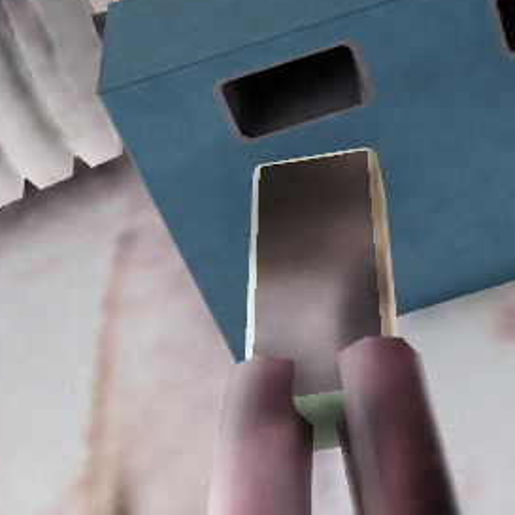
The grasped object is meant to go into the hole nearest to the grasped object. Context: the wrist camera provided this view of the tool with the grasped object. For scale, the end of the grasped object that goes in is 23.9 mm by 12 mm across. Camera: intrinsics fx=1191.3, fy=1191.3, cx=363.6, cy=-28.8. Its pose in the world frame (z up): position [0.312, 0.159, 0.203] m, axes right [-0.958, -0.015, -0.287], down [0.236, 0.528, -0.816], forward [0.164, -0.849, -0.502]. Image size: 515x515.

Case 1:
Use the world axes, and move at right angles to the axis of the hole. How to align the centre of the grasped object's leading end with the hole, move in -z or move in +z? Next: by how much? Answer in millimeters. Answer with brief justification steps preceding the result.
Move right ≈ -1.6 mm, along [-0.97, -0.14, -0.21]
Move away from the camera ≈ 1.2 mm, along [0.21, 0.03, -0.98]
z: -1.6 × -0.21 + 1.2 × -0.98 = -0.8 mm
Answer: -z, 0.8 mm
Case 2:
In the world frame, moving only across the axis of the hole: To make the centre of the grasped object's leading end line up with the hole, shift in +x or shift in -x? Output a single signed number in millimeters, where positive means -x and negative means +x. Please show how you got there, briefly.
Move right ≈ -1.6 mm, along [-0.97, -0.14, -0.21]
Move away from the camera ≈ 1.2 mm, along [0.21, 0.03, -0.98]
x: -1.6 × -0.97 + 1.2 × 0.21 = 1.8 mm
Answer: -1.8
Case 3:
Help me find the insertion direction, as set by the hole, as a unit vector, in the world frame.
[0.14, -0.99, 0.00]
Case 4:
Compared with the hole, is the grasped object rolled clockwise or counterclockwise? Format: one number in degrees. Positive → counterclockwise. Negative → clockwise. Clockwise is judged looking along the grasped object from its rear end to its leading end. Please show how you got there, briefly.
Across its leading end, its midline runs from (258, 187) to (370, 164)
Matched to the hole, that would run from (260, 192) to (368, 159)
So it's rolled about 7° clockwise
Answer: -7
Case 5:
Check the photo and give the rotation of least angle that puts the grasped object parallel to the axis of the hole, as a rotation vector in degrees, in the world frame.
[2, 0, 0]
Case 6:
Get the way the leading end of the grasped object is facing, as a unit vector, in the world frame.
[0.14, -0.99, 0.04]
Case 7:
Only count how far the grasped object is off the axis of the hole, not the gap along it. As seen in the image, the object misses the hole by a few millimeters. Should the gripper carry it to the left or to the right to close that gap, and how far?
To the left, 1.6 mm
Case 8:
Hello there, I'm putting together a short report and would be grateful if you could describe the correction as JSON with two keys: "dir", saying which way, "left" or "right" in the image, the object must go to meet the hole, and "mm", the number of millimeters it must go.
{"dir": "left", "mm": 1.6}
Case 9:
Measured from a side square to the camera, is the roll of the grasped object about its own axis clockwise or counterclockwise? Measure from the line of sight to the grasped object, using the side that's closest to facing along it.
Counterclockwise
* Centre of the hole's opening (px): (295, 93)
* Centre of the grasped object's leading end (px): (314, 175)
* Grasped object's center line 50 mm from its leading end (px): (346, 408)
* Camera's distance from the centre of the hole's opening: 23.9 cm
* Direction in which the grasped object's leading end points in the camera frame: [-0.13, -0.52, 0.84]
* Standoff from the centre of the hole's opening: 27.8 mm
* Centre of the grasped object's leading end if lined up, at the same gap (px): (306, 182)
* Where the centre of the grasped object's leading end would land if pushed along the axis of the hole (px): (302, 86)
